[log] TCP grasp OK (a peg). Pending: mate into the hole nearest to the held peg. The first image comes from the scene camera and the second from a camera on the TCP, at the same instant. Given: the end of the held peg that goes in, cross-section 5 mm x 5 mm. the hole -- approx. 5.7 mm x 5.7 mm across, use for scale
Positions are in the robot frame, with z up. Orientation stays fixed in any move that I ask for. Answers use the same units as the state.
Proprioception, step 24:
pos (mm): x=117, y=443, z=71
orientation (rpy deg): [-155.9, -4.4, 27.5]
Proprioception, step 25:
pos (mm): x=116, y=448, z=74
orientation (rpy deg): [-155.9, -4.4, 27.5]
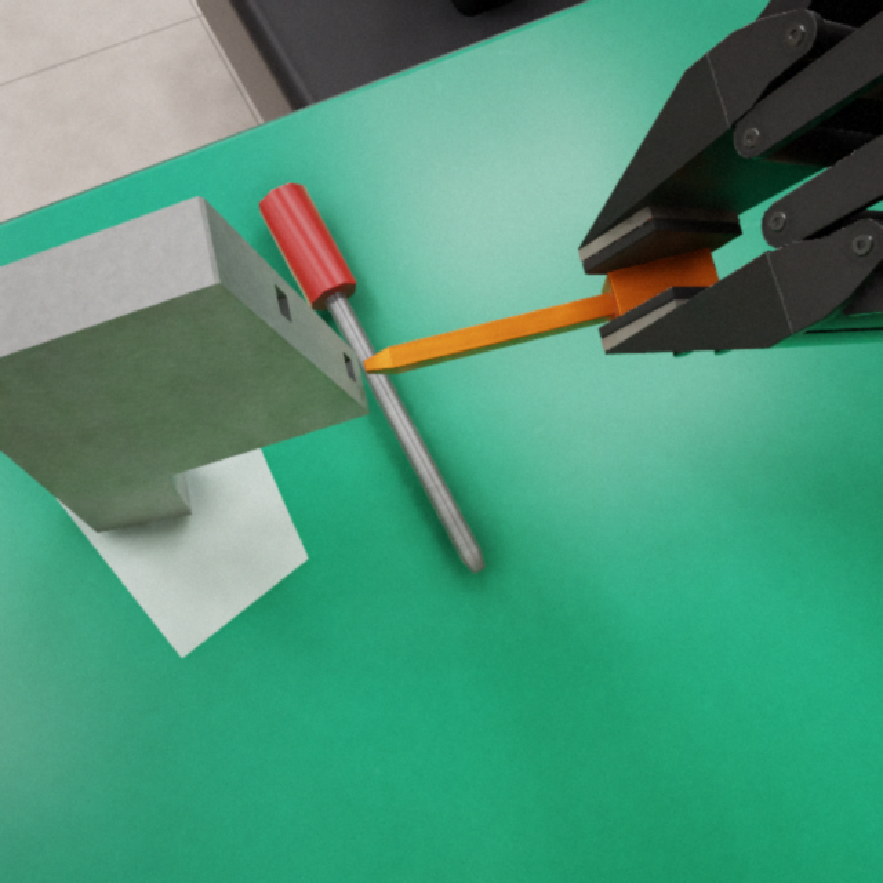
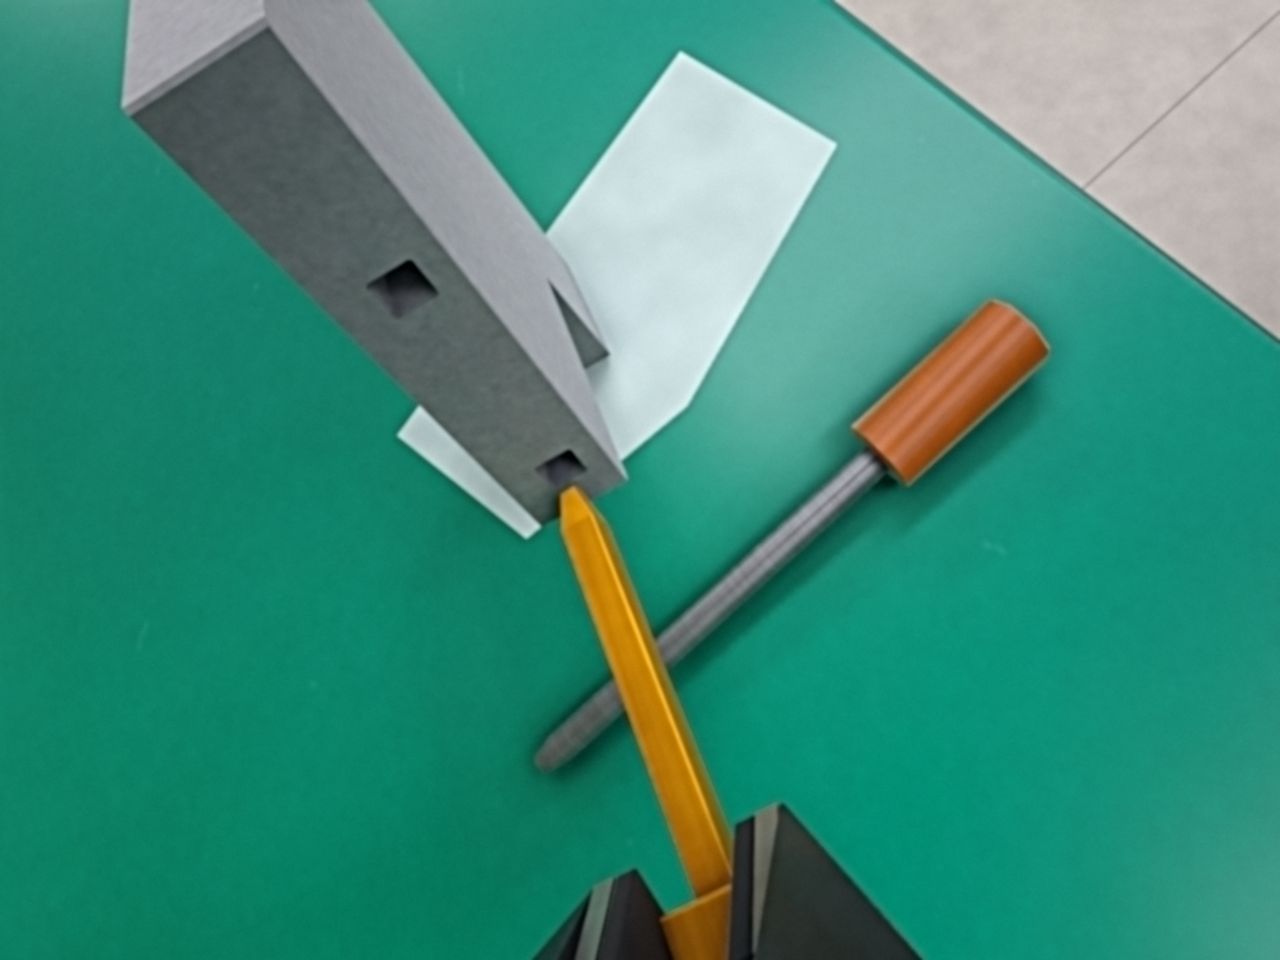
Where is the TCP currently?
x=116, y=448, z=74
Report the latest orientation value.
[-155.9, -4.4, 27.5]
